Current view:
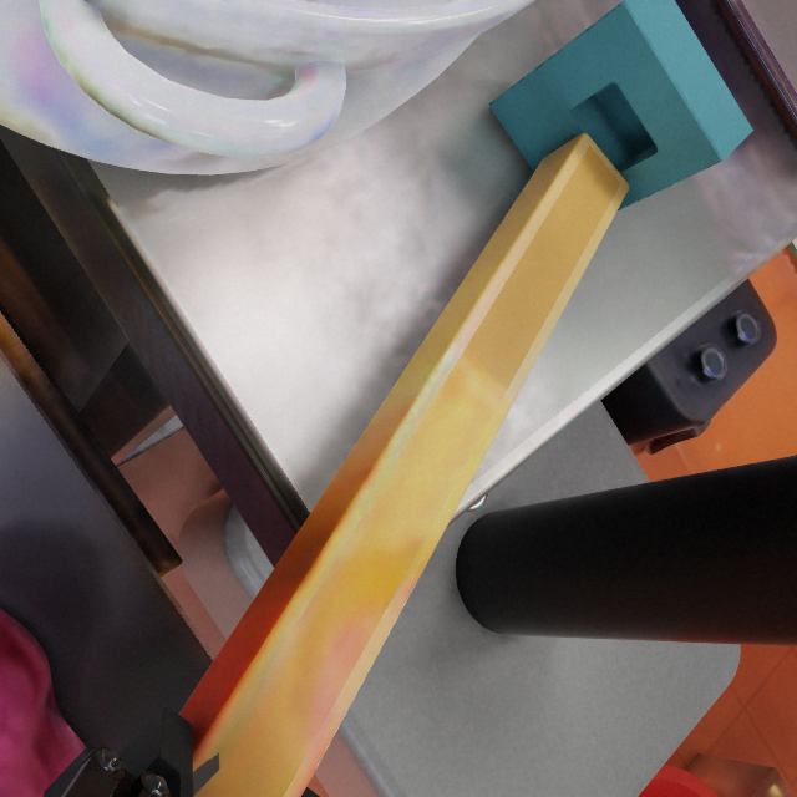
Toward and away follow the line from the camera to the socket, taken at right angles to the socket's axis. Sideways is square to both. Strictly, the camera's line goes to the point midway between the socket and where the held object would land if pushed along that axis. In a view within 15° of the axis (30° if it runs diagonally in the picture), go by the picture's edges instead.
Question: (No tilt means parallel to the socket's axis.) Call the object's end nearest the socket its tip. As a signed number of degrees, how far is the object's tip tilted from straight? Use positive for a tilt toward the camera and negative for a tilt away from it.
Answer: -6°

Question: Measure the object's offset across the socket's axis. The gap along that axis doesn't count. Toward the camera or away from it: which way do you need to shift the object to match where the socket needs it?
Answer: Toward

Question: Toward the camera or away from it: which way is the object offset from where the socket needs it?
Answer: Away

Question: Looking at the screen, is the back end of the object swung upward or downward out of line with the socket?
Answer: downward

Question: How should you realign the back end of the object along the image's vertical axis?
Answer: Tilt it up

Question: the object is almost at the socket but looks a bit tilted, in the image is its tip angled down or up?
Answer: its tip is angled up.

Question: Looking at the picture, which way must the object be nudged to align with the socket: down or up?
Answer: Up

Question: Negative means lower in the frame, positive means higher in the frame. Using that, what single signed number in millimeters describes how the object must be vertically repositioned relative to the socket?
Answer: +4.3 mm

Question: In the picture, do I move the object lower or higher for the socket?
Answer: Move it higher in the picture.
